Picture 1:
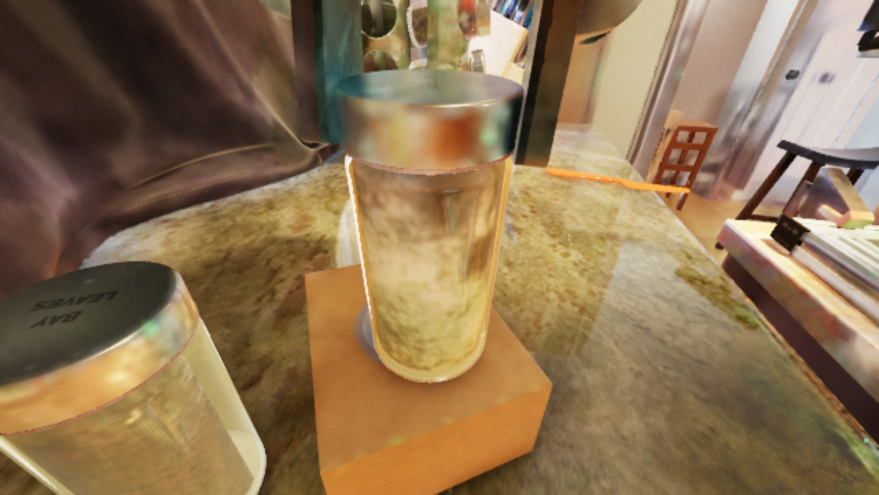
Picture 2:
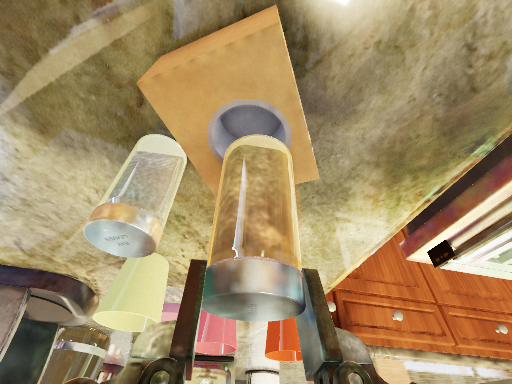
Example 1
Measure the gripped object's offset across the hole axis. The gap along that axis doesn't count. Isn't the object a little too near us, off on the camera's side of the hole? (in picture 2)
No

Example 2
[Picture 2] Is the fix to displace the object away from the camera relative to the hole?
No

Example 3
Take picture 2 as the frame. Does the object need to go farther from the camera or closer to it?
Closer to the camera, by 12 mm.

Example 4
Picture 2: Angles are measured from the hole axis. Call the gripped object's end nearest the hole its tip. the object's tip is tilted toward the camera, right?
yes

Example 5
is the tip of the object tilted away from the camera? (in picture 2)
no

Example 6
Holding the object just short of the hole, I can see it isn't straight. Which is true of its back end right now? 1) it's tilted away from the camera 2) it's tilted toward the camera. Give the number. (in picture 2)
1

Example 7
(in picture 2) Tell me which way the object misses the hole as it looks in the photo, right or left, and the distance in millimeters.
Right, 6 millimeters
